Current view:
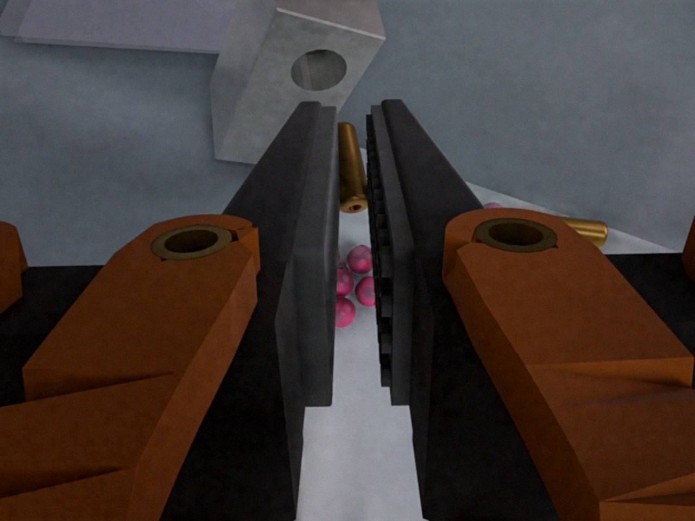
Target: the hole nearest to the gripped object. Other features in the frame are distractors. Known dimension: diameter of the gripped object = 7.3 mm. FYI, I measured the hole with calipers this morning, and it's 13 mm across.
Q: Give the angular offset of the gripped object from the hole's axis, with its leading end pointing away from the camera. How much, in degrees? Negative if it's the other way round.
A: -4
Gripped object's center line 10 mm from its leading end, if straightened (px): x=346, y=166
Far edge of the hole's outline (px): x=322, y=90
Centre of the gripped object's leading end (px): x=339, y=129
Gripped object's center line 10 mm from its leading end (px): x=347, y=168
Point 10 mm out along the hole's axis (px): x=325, y=105
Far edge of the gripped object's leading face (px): x=340, y=138
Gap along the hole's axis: 16 mm
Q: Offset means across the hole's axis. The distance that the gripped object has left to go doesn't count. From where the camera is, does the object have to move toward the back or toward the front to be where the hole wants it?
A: front
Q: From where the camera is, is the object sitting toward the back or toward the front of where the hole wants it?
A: back
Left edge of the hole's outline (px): x=290, y=76
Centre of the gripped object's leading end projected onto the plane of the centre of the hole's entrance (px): x=329, y=75
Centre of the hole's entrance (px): x=318, y=71
